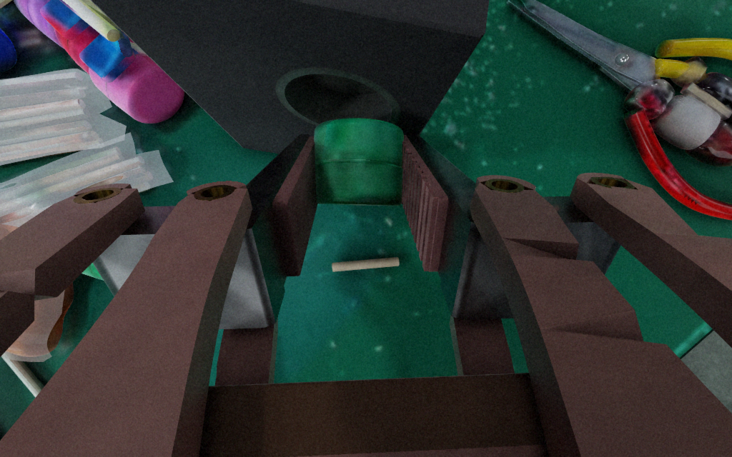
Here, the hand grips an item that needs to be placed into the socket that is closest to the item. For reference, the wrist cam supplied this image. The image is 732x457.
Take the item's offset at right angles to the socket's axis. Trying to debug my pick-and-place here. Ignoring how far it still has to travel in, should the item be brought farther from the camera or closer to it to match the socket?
Closer
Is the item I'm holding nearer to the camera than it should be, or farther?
It's farther than it should be.
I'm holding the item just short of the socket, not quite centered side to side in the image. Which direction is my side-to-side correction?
Leftward.
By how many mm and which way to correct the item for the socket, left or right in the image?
8.3 mm left
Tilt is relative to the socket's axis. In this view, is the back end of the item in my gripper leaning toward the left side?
No
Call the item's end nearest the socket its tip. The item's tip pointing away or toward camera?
toward
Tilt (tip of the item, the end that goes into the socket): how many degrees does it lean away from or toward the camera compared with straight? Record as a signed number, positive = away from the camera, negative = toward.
-8°
